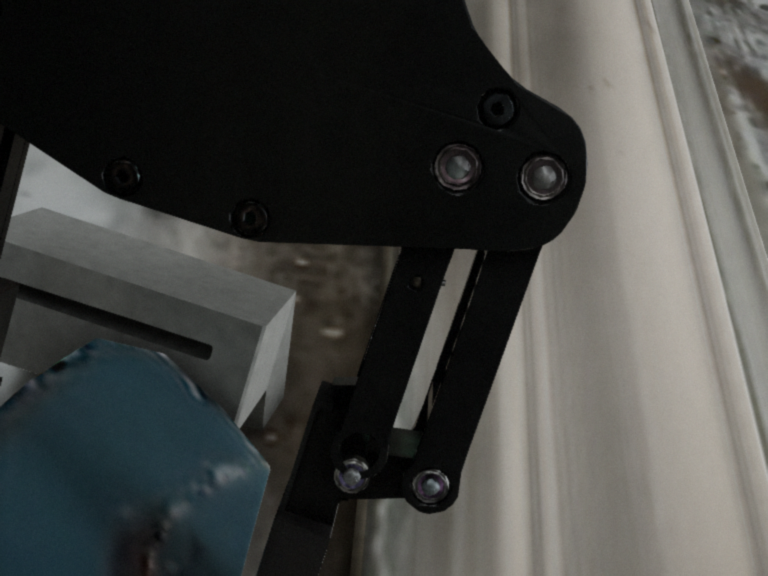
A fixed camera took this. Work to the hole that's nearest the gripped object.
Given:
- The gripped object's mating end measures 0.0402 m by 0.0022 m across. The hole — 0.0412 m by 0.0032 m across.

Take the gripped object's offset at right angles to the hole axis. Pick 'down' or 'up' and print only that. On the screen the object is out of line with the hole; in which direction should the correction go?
up
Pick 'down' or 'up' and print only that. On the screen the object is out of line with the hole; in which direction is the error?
down
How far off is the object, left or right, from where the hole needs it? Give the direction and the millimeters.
18 mm right
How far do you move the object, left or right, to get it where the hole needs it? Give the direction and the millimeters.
18 mm left
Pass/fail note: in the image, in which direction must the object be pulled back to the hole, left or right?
Left
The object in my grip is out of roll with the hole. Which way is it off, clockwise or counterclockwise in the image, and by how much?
Clockwise, by 29°.
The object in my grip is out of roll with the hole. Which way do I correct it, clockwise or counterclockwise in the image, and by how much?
Counterclockwise, by 29°.
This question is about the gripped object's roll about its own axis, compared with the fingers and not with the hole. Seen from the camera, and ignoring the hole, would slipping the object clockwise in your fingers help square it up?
No
